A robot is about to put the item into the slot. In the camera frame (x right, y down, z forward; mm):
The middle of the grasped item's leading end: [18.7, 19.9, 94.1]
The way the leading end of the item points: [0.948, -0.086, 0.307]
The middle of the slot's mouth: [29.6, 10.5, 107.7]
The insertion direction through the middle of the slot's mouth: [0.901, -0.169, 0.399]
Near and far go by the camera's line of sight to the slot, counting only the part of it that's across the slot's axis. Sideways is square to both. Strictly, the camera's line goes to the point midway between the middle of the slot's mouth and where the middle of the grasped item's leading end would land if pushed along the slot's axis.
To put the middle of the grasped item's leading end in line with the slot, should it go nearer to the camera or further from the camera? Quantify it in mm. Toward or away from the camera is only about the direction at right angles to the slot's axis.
6 mm further
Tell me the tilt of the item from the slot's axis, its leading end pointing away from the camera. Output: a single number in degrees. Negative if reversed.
-4
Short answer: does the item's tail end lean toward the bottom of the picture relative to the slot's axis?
no
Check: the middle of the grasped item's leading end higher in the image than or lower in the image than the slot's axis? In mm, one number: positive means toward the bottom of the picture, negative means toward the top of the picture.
9
